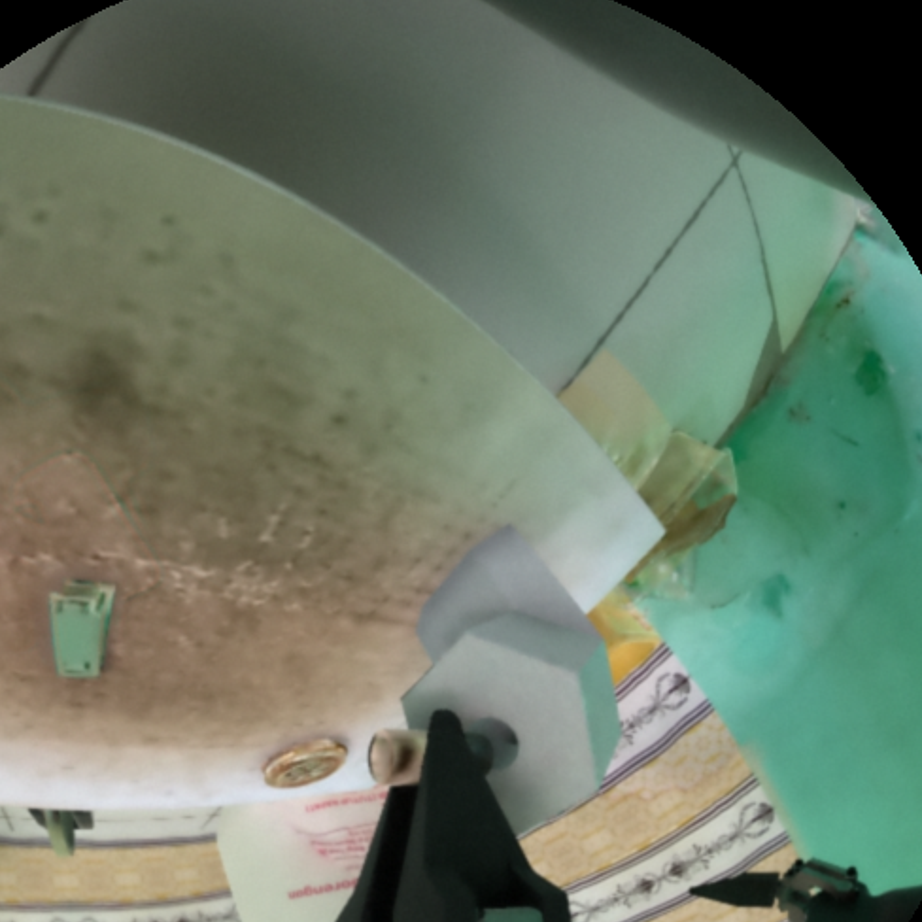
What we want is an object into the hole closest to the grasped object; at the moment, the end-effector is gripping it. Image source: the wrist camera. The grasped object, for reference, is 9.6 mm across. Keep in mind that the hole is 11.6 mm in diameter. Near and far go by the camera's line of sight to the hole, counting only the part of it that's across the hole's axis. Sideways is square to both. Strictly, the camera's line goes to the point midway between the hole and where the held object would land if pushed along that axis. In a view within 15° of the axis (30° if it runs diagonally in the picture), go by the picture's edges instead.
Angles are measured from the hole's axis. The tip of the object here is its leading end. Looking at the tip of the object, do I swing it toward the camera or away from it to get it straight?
Away

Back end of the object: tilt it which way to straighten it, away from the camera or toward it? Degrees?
Toward the camera, 4°

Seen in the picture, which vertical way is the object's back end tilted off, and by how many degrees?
Up, 31°

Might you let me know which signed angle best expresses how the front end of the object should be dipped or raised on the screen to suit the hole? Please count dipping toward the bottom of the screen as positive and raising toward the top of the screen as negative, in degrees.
-31°
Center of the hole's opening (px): (491, 743)
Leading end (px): (477, 756)
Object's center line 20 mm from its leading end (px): (382, 756)
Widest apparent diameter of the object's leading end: 50 px
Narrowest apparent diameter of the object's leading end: 32 px
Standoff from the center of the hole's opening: 0.0059 m
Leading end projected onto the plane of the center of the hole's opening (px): (490, 744)
